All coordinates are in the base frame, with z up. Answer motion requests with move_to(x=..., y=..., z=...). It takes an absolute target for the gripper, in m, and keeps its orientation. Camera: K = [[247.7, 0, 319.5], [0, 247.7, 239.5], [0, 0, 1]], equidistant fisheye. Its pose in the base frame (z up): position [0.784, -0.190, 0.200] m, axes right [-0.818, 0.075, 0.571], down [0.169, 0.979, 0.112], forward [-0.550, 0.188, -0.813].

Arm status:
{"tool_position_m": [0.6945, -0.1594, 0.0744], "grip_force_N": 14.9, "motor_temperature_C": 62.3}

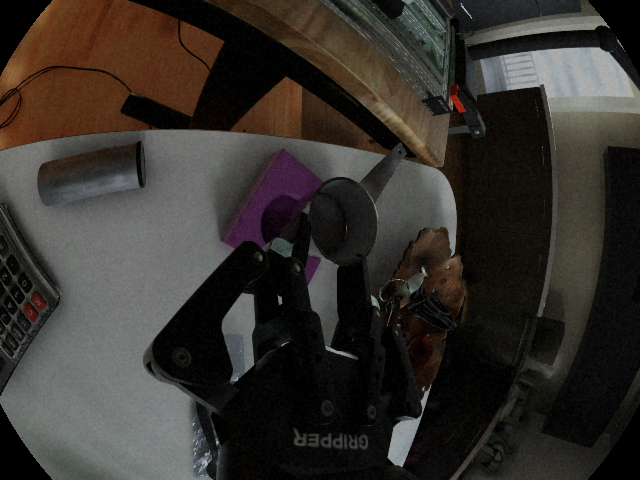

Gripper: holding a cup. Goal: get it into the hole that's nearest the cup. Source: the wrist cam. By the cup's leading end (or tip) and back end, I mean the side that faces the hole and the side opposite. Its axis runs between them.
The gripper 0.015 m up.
move_to(x=0.6945, y=-0.1594, z=0.0894)

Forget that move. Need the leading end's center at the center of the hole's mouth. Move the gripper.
move_to(x=0.6990, y=-0.1582, z=0.0371)
